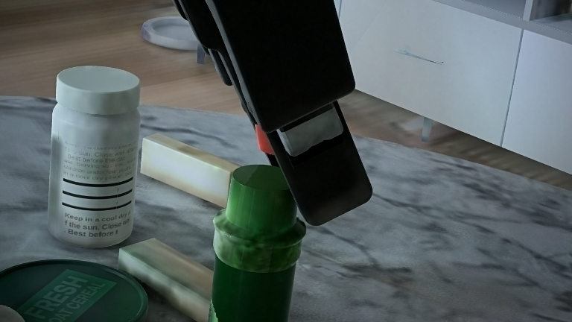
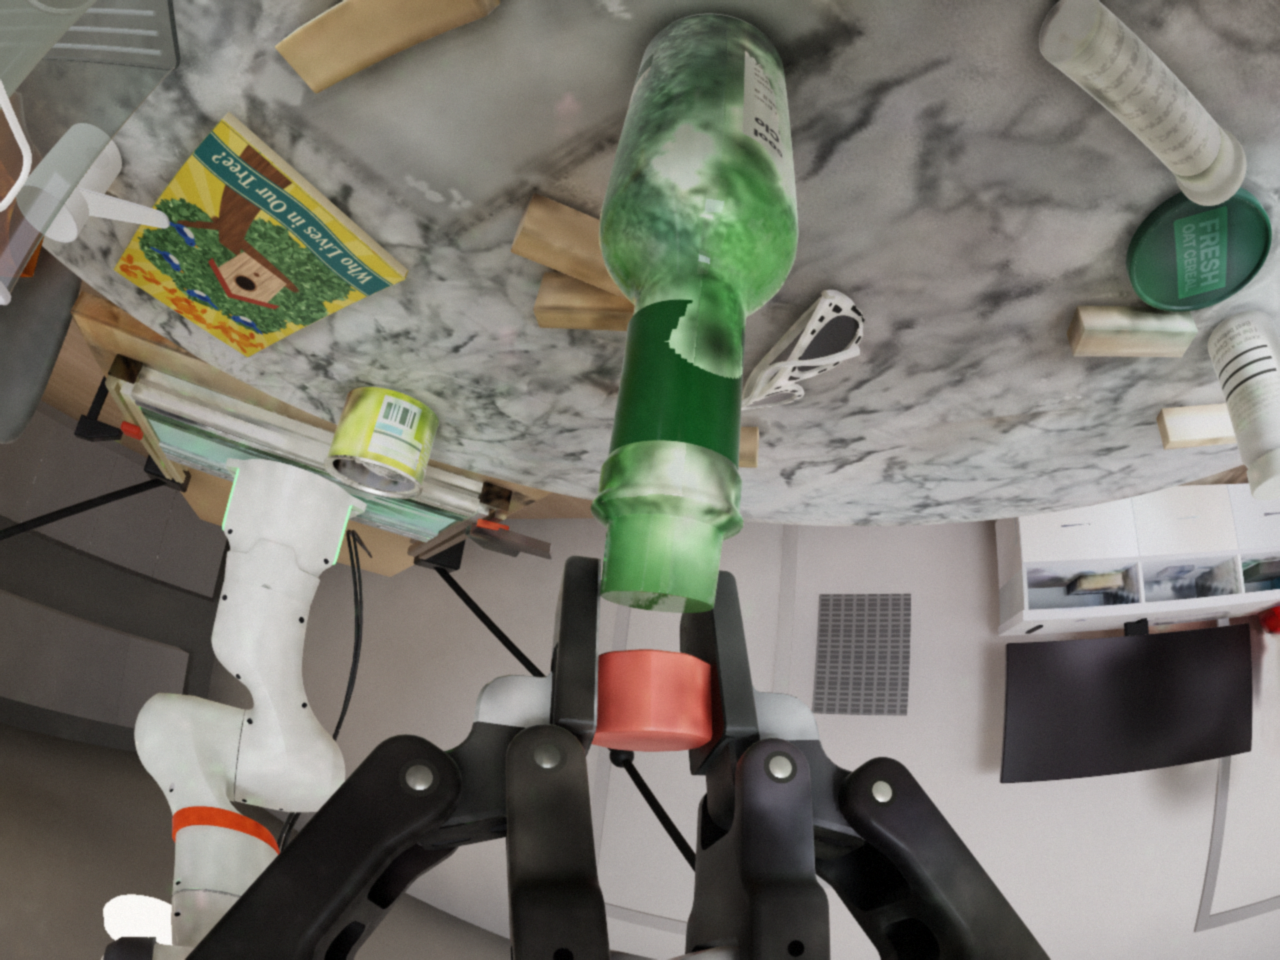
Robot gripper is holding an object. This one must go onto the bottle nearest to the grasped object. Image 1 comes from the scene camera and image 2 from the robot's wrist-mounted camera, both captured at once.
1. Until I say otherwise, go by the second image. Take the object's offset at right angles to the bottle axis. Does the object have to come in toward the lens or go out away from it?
in
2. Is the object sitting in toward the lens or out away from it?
out
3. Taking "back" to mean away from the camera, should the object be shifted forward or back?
forward
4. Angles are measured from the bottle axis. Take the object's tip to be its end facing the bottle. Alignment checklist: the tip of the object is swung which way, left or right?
left
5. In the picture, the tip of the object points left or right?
left
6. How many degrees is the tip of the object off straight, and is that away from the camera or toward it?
14°, away from the camera
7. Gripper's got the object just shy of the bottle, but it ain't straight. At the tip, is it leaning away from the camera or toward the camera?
Away
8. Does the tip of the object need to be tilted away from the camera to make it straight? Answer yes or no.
no
